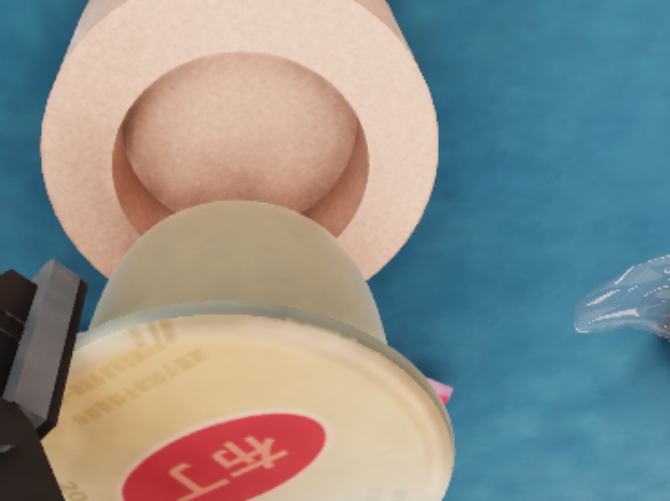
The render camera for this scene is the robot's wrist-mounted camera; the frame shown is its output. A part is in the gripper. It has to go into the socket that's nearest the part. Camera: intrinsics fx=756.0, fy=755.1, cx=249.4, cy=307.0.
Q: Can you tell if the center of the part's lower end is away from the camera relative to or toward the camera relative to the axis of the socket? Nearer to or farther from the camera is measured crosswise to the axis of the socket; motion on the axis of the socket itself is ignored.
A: Away
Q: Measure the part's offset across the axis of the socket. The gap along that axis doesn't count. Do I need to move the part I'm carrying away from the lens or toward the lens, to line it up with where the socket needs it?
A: I need to move it toward the lens.
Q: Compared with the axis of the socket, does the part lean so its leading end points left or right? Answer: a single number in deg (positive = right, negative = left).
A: 3
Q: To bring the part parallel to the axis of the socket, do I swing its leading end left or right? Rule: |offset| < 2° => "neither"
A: Left
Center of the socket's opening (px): (241, 176)
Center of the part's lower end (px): (239, 297)
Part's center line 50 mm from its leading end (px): (231, 478)
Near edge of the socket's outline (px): (237, 51)
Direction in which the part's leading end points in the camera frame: [0.02, -0.65, 0.76]
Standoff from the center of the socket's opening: 32.1 mm
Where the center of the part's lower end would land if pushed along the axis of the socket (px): (237, 218)
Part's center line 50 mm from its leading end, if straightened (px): (244, 478)
